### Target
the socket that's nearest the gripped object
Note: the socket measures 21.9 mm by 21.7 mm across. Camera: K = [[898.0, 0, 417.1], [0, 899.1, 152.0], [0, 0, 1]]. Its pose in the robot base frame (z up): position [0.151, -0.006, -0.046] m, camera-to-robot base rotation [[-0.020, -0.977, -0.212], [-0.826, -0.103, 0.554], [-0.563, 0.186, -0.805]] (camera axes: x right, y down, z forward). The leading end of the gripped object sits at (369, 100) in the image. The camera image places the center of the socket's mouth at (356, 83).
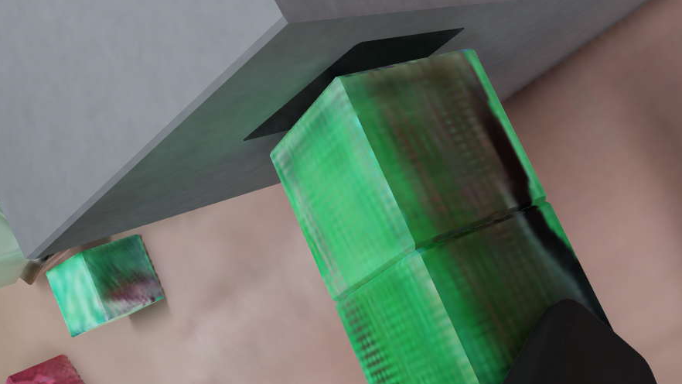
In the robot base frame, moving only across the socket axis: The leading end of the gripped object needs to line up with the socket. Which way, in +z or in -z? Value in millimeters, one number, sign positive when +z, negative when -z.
-0.5
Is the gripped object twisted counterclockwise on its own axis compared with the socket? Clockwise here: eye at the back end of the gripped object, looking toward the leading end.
yes
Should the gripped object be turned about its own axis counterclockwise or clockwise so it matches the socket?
clockwise
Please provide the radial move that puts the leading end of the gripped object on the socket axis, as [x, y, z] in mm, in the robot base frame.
[-0.5, 0.7, -0.5]
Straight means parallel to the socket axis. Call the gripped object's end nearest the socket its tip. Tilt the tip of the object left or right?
Left
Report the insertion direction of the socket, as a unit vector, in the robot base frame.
[0.83, 0.56, 0.00]
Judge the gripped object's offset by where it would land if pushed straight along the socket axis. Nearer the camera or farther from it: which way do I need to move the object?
Farther from it.
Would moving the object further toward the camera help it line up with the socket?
No
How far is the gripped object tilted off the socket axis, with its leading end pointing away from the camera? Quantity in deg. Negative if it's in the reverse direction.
4
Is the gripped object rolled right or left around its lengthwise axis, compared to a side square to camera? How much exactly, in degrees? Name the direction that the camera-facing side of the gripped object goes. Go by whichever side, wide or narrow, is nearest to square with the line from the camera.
right, 36°
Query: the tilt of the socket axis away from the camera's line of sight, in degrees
76°
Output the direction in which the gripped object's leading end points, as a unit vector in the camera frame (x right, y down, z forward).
[-0.42, -0.89, 0.20]
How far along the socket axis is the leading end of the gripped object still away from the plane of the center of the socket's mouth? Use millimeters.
2.8 mm
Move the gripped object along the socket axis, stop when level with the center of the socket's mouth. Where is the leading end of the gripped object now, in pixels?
(357, 80)
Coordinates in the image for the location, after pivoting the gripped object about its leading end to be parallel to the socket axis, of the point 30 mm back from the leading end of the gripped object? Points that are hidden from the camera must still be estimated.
(492, 324)
